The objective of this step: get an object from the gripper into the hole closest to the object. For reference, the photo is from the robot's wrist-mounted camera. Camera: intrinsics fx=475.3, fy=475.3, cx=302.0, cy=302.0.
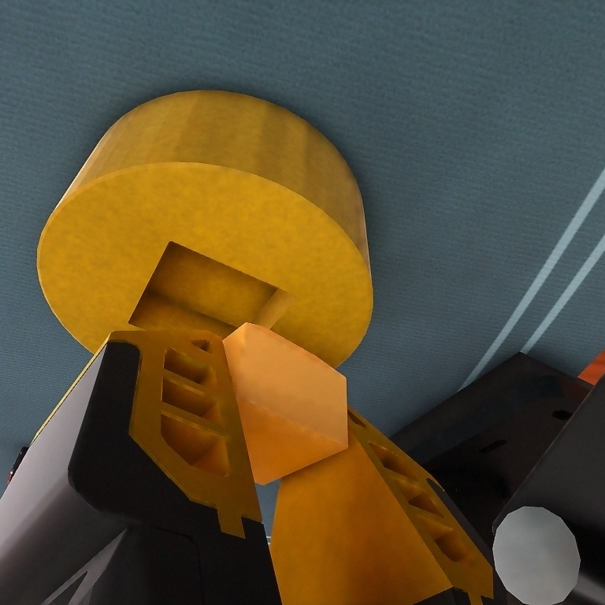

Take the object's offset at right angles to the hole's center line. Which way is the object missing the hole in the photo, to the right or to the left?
It's missing it to the right.
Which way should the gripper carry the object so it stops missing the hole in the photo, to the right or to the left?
It should carry it to the left.
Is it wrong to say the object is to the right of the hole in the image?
No
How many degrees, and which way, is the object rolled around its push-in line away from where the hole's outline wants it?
10.4° clockwise.
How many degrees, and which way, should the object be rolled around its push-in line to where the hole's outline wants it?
10.4° counterclockwise.
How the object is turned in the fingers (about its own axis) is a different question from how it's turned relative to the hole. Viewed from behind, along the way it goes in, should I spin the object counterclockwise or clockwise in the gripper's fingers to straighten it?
counterclockwise
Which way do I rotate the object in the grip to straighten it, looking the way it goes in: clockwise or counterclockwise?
counterclockwise
